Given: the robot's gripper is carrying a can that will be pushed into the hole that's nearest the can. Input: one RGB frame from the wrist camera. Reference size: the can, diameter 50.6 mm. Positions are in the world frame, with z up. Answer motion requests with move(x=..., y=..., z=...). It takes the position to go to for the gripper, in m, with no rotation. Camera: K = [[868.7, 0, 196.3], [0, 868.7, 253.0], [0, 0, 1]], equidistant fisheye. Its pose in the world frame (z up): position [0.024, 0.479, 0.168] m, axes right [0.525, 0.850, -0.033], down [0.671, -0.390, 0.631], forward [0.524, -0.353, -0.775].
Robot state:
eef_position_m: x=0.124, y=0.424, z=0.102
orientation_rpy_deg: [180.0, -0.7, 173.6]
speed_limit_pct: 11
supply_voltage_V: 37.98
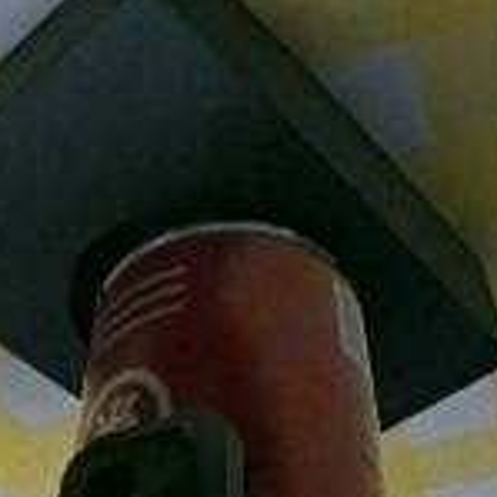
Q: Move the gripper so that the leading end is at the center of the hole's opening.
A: move(x=0.127, y=0.413, z=0.090)

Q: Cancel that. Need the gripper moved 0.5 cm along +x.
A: move(x=0.129, y=0.424, z=0.102)
